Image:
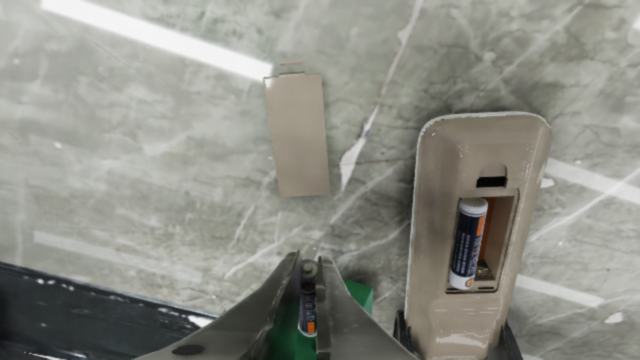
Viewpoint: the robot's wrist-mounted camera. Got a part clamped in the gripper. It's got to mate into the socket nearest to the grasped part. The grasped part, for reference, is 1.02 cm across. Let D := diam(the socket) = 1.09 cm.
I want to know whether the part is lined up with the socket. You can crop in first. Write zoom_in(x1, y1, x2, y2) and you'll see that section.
zoom_in(230, 220, 370, 360)
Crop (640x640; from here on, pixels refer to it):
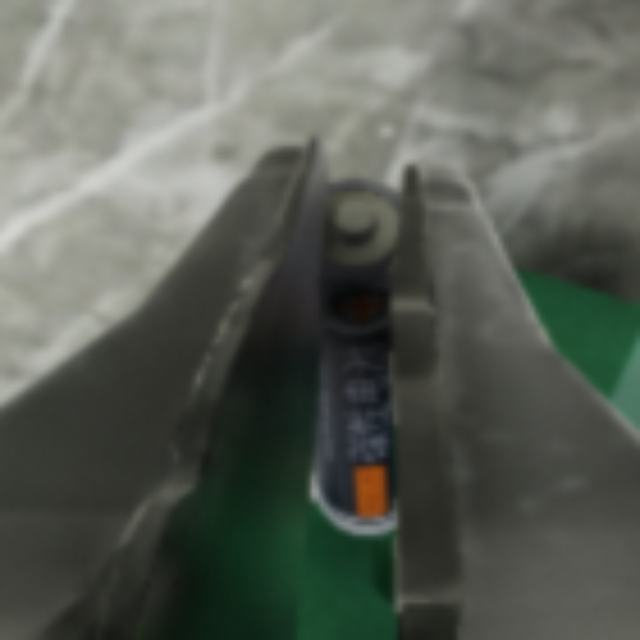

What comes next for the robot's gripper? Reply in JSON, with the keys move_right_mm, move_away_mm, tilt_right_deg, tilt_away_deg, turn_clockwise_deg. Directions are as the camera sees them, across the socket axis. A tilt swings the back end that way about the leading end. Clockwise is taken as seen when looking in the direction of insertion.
{"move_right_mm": 4.9, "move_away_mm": -7.4, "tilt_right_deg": -1, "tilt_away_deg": 12, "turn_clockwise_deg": 0}

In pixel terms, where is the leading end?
(368, 486)

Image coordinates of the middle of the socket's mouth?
(426, 561)

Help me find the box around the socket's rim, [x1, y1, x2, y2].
[368, 512, 484, 613]

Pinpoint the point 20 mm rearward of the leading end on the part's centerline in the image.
(362, 376)

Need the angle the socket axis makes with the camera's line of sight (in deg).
37.6

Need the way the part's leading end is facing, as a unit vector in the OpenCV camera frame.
[0.01, 0.75, 0.66]

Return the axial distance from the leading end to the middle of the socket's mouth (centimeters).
0.20

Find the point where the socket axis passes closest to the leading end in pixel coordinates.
(425, 547)

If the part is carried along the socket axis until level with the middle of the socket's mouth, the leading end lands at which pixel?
(370, 501)

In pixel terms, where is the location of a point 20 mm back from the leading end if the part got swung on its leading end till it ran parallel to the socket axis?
(356, 336)
